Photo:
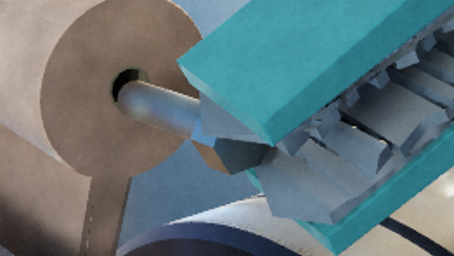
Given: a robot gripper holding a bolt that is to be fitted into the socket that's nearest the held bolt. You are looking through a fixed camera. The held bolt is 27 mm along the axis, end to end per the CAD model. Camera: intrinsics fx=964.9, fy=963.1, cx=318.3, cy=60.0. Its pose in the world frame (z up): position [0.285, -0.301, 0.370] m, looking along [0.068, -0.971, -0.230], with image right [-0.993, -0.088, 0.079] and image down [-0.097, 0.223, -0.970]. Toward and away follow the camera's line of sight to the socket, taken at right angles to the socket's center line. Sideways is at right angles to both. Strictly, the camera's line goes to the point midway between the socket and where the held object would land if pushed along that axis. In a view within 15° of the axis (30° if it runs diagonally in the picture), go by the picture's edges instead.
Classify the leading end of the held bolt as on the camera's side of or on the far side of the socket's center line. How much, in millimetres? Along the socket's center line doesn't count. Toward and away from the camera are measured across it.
camera's side, 2.4 mm
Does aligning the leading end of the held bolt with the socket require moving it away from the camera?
yes
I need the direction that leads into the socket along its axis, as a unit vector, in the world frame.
[0.72, -0.69, 0.00]
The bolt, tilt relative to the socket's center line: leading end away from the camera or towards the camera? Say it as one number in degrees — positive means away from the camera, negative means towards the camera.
-2
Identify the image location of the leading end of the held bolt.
(133, 98)
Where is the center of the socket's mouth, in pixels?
(129, 87)
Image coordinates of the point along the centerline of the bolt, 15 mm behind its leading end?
(191, 118)
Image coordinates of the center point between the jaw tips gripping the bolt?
(260, 152)
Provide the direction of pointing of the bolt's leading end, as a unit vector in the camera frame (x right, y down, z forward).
[-0.70, -0.17, 0.69]
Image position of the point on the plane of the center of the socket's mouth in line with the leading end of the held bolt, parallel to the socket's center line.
(114, 89)
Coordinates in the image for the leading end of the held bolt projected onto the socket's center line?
(148, 96)
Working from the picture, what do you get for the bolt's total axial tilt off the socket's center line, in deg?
5°
